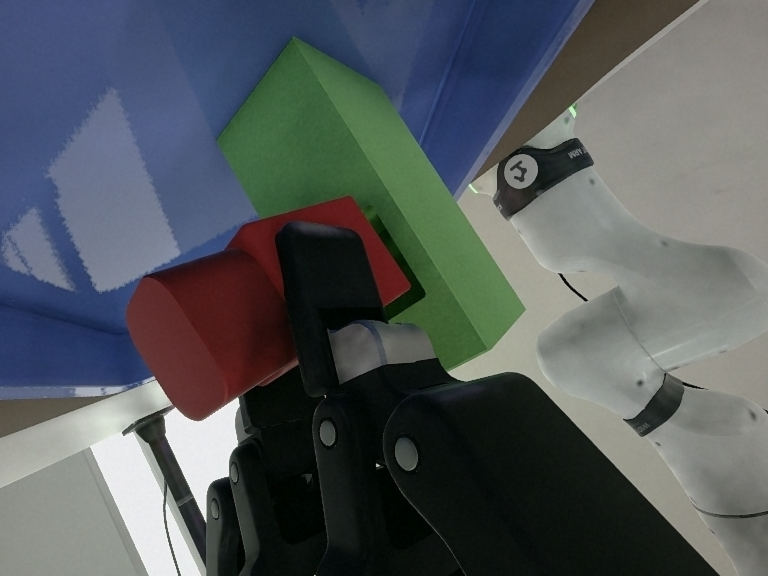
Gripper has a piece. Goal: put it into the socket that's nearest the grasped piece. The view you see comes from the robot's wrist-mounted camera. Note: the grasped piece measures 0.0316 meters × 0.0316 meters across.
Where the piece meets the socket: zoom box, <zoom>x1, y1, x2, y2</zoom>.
<zoom>30, 0, 480, 450</zoom>
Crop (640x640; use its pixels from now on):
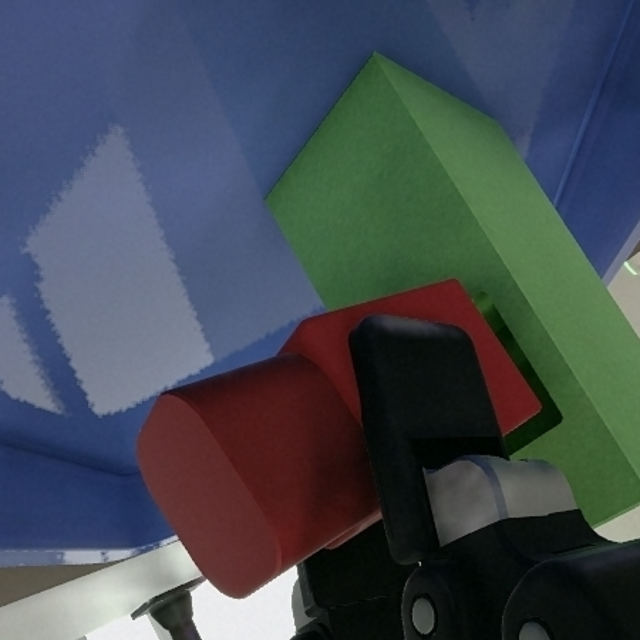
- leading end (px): (454, 379)
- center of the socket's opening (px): (470, 393)
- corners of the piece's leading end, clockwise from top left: (455, 274), (544, 408), (453, 467), (378, 354)
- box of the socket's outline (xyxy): [389, 288, 565, 490]
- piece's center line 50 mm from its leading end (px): (246, 481)
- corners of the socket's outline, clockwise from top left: (389, 371), (484, 288), (565, 420), (457, 490)
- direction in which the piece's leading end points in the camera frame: [0.55, -0.34, 0.76]
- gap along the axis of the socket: 5.5 mm
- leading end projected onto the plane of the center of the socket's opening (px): (468, 376)
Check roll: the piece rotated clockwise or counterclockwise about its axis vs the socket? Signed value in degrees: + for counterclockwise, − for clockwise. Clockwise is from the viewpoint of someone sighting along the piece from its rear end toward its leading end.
-1
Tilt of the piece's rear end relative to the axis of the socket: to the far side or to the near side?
far side
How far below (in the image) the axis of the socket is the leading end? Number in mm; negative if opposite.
-3.9
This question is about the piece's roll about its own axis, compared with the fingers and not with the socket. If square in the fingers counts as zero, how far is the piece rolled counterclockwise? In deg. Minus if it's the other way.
-1
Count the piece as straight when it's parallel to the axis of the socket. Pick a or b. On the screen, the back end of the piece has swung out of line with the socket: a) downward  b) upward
a
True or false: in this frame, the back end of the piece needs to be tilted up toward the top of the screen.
True
